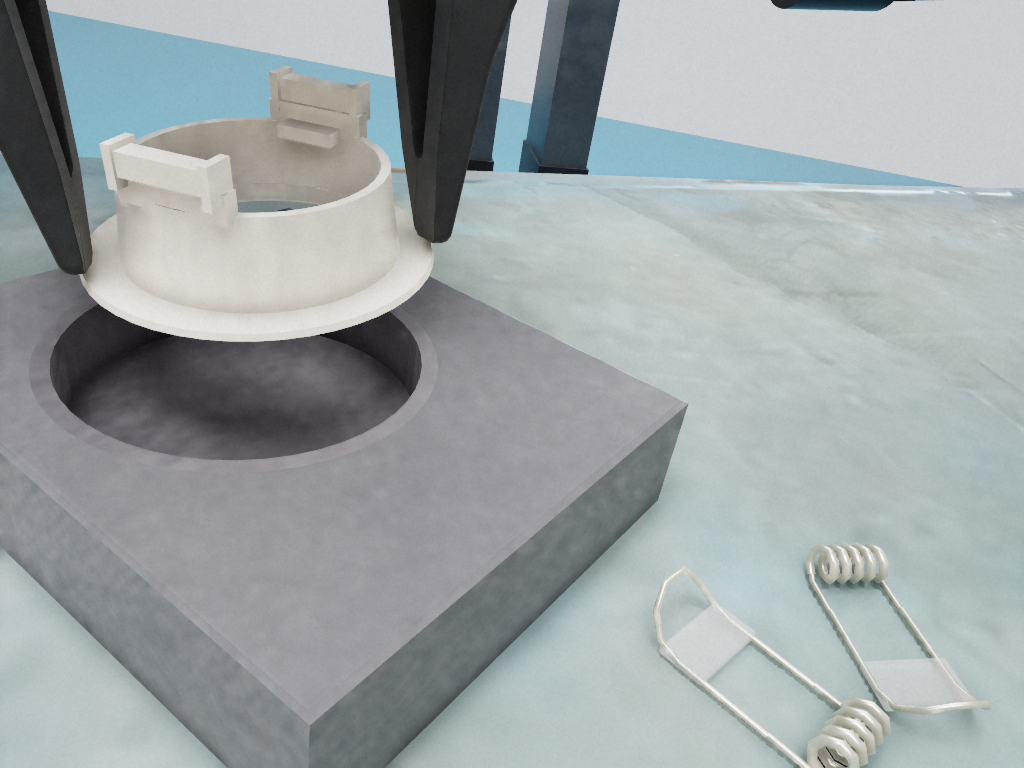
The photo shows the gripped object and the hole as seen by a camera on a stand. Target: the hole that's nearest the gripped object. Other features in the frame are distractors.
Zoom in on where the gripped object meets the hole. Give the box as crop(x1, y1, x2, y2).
crop(0, 0, 630, 630)
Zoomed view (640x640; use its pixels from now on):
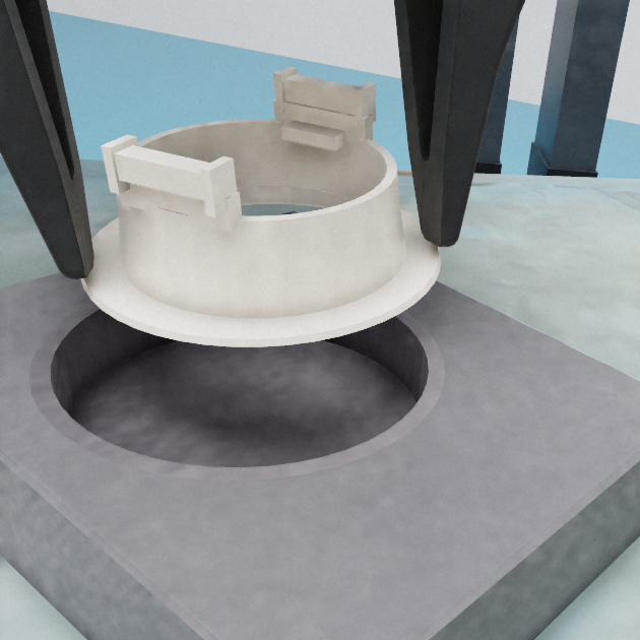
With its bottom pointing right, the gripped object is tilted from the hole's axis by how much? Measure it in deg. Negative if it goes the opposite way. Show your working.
Bottom at (269, 259)
20 mm back along its center line: (259, 152)
If it were straight, that would be at (268, 151)
The difference has a component of 8.9 px left
At about 6.2 px/mm, that's 8.9 / 6.2 = 1.4 mm
Its top leans asin(1.4 / 20) = 4° that way, so its bottom points right
=> +4
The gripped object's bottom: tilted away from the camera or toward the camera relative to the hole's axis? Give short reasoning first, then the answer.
If it were straight, the gripped object would be seen about 65° from end-on
It's seen about 63° from end-on
Its top leans 65 - 63 = 2° toward the camera, so its bottom points away from the camera
=> Away
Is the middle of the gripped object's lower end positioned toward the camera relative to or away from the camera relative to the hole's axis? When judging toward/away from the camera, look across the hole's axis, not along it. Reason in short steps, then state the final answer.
Bottom at (269, 259), hole at (251, 356)
Gap along the axis ≈ 14.6 mm
Pushed straight in, it lands at (270, 329)
Its miss has a component of 27.0 px away from the camera
Scale that way ≈ 2.75 px/mm
Offset = 27.0 / 2.75 = 9.8 mm
=> Away
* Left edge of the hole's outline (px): (53, 357)
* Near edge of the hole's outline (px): (250, 467)
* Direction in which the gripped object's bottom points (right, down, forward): [-0.09, 0.81, 0.58]
